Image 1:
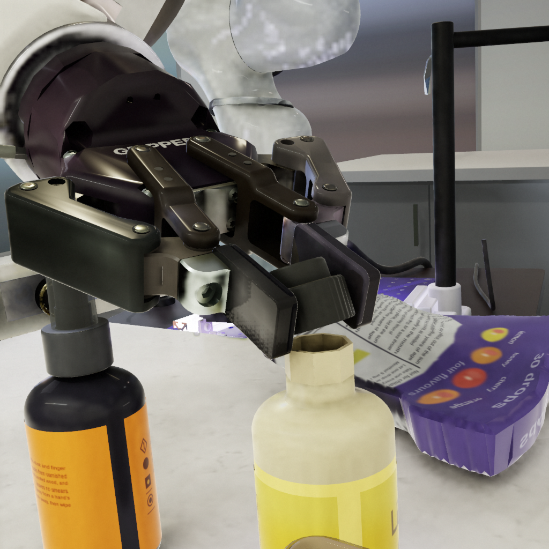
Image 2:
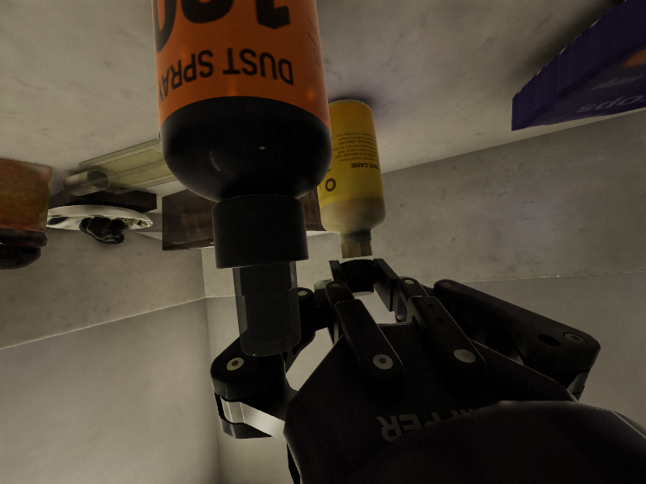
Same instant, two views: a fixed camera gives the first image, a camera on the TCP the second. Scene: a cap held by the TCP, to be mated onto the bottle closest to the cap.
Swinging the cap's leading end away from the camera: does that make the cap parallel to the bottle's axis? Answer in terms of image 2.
no
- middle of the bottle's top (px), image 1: (317, 342)
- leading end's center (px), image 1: (314, 327)
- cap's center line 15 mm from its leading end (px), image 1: (300, 281)
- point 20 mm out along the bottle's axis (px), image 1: (314, 281)
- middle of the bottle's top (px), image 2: (357, 256)
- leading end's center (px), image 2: (356, 265)
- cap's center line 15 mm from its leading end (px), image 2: (359, 285)
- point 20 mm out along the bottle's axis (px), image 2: (361, 285)
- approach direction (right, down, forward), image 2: [-0.12, -0.99, 0.06]
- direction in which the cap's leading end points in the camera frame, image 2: [-0.07, -0.92, 0.38]
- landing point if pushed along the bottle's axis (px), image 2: (355, 257)
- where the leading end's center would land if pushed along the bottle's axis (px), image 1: (314, 344)
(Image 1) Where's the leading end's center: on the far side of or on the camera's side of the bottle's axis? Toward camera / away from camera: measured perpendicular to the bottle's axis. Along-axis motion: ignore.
camera's side
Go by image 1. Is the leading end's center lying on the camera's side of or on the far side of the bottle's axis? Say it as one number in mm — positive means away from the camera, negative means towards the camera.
-1.5
